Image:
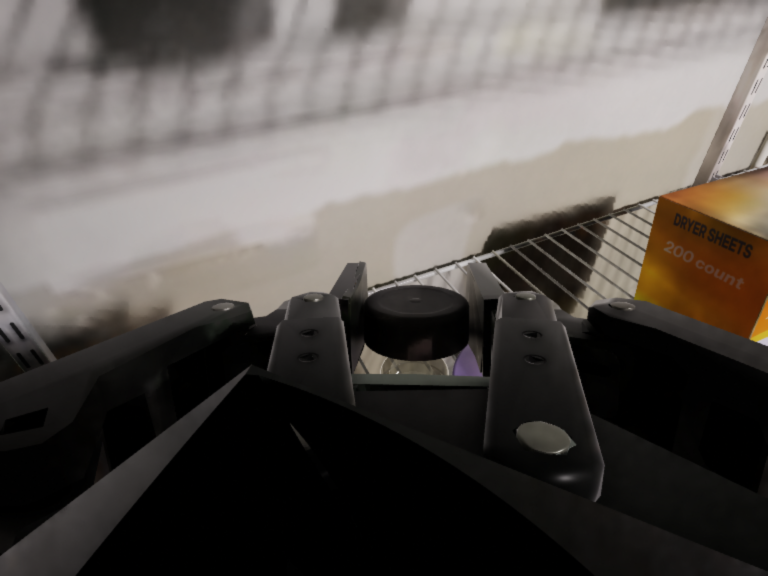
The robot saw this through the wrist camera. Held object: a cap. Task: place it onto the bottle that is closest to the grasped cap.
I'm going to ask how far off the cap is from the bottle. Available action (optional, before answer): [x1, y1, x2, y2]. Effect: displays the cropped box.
[220, 250, 530, 560]
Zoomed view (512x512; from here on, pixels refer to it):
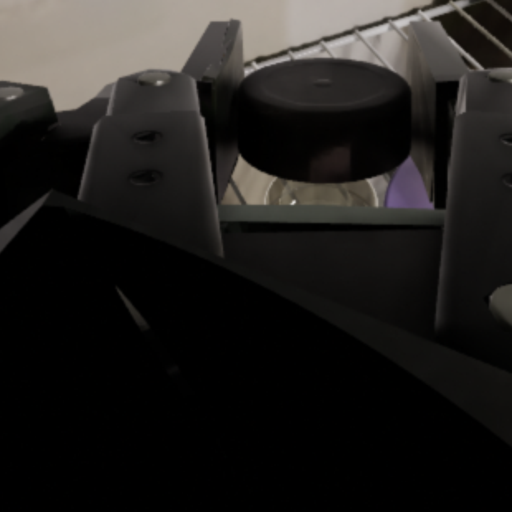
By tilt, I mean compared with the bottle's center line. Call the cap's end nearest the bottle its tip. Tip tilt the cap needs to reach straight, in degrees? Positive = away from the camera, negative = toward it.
+22°
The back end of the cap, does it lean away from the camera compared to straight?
Yes
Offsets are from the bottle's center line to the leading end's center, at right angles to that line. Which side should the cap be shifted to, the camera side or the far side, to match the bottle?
The far side, 13.3 mm.
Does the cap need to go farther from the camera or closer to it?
Farther from the camera, by 13.3 mm.
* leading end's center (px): (323, 144)
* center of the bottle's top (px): (321, 199)
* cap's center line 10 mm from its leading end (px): (323, 91)
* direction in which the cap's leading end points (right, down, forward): [0.02, 0.95, 0.32]
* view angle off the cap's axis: 65 degrees
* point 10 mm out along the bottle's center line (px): (321, 167)
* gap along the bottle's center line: 30.8 mm
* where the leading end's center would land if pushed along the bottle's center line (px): (321, 250)
